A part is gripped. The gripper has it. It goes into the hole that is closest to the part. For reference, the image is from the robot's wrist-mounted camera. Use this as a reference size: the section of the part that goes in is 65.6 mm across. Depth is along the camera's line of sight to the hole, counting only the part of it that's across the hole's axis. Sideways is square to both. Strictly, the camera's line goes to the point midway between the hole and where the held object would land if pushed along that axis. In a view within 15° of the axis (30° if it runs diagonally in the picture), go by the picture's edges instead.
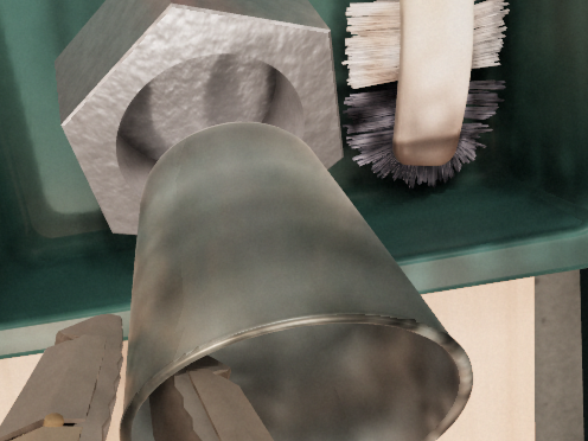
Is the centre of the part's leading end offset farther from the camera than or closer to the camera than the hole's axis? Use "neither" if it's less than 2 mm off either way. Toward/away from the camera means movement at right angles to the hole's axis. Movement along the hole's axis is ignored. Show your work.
Leading end at (230, 193), hole at (210, 142)
Gap along the axis ≈ 31.3 mm
Pushed straight in, it lands at (208, 135)
Its miss has a component of 7.3 px closer to the camera
Scale that way ≈ 2.36 px/mm
Offset = 7.3 / 2.36 = 3.1 mm
=> closer
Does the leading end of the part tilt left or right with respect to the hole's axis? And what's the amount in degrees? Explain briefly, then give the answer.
Leading end at (230, 193)
50 mm back along its center line: (264, 320)
If it were straight, that would be at (276, 315)
The difference has a component of 12.6 px left
At about 3.95 px/mm, that's 12.6 / 3.95 = 3.2 mm
Its back end leans asin(3.2 / 50) = 4° that way, so its leading end points right
=> 4 degrees right
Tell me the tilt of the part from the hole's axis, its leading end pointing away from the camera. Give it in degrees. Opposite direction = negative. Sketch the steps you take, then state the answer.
Leading end at (230, 193)
50 mm back along its center line: (264, 320)
If it were straight, that would be at (276, 315)
The difference has a component of 1.1 px farther from the camera
At about 2.38 px/mm, that's 1.1 / 2.38 = 0.5 mm
Its back end leans asin(0.5 / 50) = 1° that way, so its leading end points closer to the camera
=> -1
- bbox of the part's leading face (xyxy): [142, 119, 317, 254]
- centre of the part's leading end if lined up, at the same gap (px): (232, 200)
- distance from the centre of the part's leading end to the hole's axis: 3.1 mm
